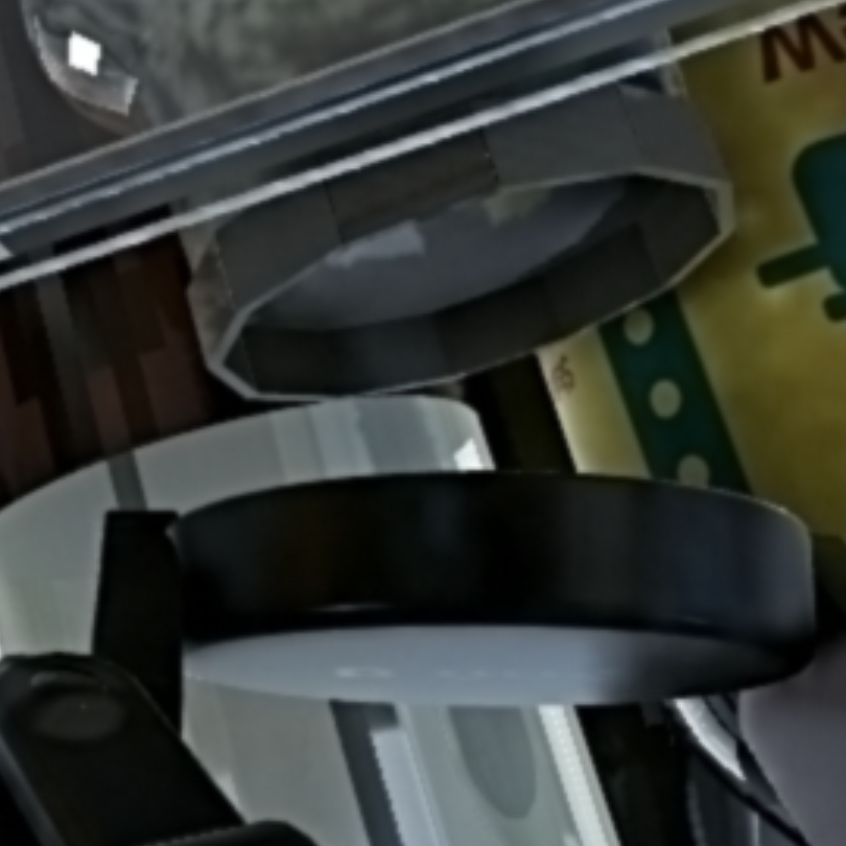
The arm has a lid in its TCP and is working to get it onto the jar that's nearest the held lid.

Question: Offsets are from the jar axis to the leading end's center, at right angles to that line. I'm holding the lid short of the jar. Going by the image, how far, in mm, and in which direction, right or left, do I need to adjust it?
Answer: 6.5 mm, right

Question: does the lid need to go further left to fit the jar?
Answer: no

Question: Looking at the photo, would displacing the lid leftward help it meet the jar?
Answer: No

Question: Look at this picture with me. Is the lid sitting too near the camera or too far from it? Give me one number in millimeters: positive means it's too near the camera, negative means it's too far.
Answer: -2.3 mm

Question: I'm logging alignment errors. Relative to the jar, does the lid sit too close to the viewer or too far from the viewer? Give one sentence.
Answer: It sits too far from the viewer.

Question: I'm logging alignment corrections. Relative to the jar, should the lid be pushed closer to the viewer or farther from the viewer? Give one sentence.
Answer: It should be pushed closer to the viewer.

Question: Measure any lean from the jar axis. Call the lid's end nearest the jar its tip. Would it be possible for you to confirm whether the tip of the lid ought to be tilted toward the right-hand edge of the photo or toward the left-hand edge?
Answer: It ought to be tilted toward the left-hand edge.

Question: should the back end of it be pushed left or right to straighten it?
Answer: right
